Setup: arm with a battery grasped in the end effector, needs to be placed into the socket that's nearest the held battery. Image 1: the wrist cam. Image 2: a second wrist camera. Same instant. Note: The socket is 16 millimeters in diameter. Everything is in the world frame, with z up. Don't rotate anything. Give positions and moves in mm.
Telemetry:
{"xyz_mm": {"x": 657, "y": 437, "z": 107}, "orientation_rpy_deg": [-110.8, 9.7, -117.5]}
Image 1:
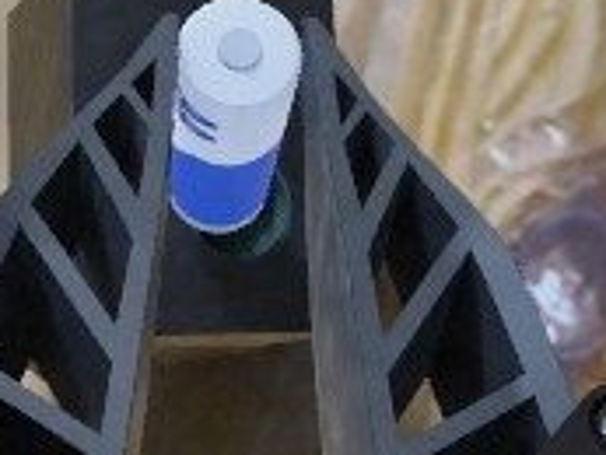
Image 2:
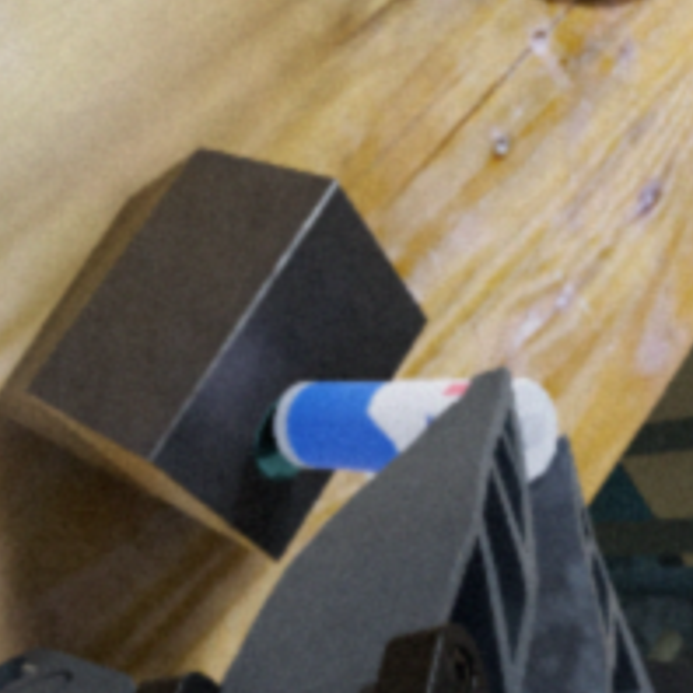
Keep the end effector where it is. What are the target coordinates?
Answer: {"x": 657, "y": 437, "z": 107}
